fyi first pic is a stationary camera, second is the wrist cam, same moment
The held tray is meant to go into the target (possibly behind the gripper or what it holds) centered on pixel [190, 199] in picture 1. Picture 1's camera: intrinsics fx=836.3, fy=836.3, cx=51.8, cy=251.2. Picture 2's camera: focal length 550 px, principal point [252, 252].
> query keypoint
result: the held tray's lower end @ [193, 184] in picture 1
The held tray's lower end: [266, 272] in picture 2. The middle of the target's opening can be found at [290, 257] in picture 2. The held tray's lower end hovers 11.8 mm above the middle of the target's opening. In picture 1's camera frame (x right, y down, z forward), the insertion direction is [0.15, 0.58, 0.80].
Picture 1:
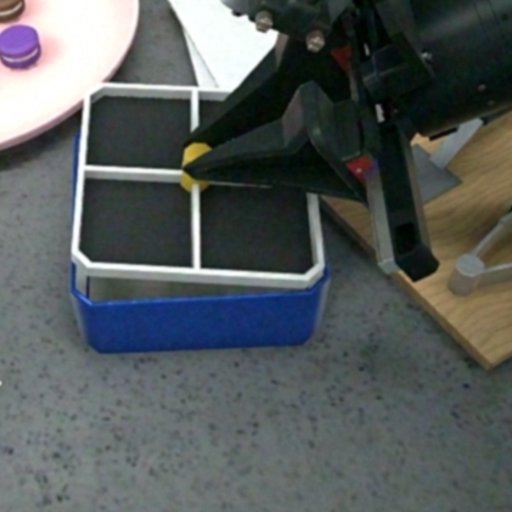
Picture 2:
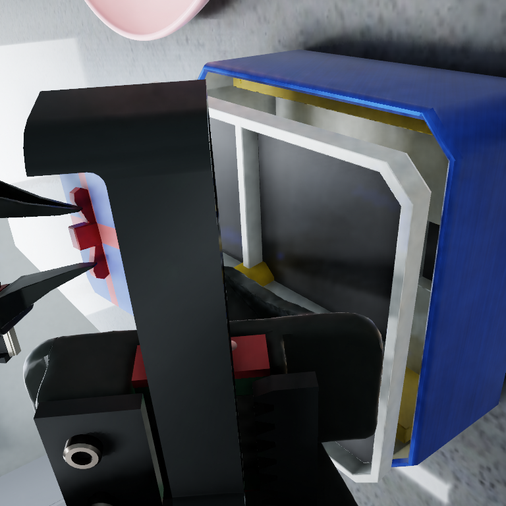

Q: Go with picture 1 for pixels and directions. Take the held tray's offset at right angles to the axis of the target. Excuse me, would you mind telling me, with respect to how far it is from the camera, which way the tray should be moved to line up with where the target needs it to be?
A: Farther from the camera

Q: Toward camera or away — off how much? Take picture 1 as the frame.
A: 0.7 mm toward the camera.

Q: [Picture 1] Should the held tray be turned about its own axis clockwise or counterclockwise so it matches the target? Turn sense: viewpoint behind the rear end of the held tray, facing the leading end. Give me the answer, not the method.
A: Counterclockwise

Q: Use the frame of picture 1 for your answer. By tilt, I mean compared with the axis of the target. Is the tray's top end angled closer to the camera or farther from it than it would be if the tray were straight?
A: It's angled closer to the camera.

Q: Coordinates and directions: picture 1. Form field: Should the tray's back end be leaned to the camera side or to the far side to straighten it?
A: The back end should be leaned 3° to the far side.

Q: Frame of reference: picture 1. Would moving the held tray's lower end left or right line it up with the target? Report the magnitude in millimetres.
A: 1.8 mm left

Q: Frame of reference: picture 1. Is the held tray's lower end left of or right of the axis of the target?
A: Right

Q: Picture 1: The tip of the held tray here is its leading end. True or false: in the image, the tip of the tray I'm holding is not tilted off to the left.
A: False

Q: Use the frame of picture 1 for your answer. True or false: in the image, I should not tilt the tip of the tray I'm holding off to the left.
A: True

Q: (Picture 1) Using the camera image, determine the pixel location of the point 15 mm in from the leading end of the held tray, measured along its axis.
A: [197, 165]

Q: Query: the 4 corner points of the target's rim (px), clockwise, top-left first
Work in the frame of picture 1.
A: [77, 125], [293, 107], [328, 289], [73, 303]

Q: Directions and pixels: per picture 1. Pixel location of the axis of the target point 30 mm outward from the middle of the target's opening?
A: [189, 158]

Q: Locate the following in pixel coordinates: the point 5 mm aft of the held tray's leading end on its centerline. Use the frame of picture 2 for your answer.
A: [255, 278]

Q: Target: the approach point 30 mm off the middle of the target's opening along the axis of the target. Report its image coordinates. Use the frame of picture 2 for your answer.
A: [217, 286]

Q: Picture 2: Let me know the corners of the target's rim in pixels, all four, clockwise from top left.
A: [193, 67], [453, 124], [405, 480], [213, 320]

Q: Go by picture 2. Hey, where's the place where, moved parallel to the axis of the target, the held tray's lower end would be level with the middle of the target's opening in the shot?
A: [294, 261]

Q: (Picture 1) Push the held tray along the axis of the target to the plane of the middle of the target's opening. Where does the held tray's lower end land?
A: [194, 200]
